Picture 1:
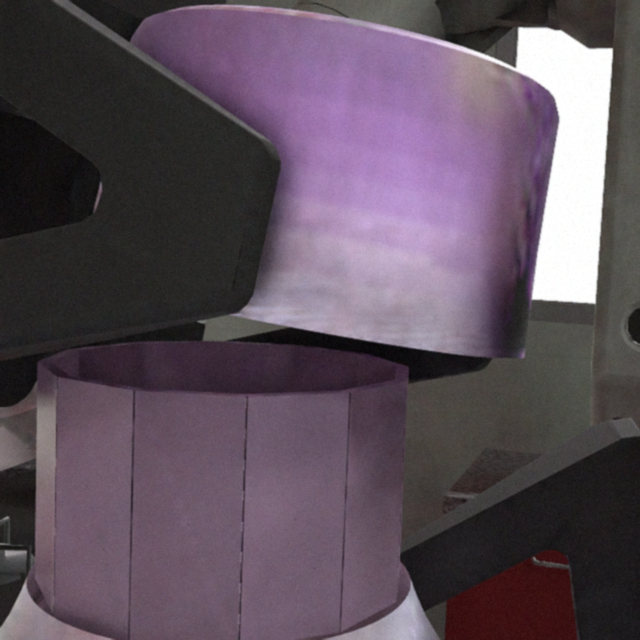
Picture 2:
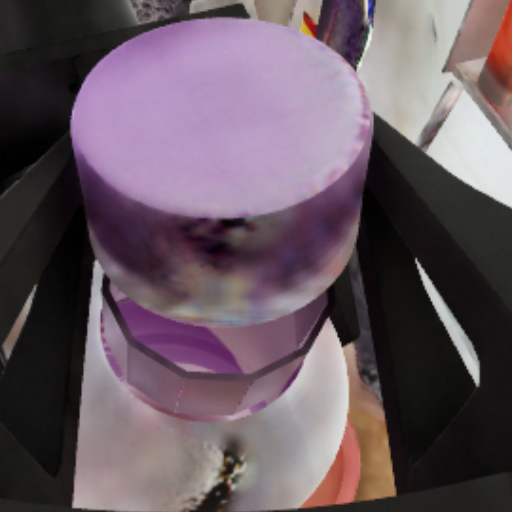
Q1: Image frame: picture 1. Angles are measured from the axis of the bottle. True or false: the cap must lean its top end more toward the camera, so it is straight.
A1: True
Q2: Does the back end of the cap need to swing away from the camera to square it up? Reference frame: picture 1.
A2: No
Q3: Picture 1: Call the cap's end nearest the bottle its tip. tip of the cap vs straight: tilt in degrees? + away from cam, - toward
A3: -3.1°
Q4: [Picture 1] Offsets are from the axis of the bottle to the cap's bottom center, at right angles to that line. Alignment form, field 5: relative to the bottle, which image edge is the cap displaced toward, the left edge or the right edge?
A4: Right edge
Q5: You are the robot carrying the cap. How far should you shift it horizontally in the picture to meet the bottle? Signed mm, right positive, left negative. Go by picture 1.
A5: -8 mm
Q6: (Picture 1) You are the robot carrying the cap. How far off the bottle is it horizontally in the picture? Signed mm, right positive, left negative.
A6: +8 mm
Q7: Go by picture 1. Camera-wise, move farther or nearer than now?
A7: Farther
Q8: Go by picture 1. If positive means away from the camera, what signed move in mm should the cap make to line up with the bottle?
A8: +6 mm
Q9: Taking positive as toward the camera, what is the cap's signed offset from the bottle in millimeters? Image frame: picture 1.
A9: +6 mm
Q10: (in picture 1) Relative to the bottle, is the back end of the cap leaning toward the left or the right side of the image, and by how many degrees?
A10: Toward the right side, 8.3 degrees
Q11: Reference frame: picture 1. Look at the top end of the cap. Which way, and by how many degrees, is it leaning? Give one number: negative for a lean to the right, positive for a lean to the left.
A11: -8.3°
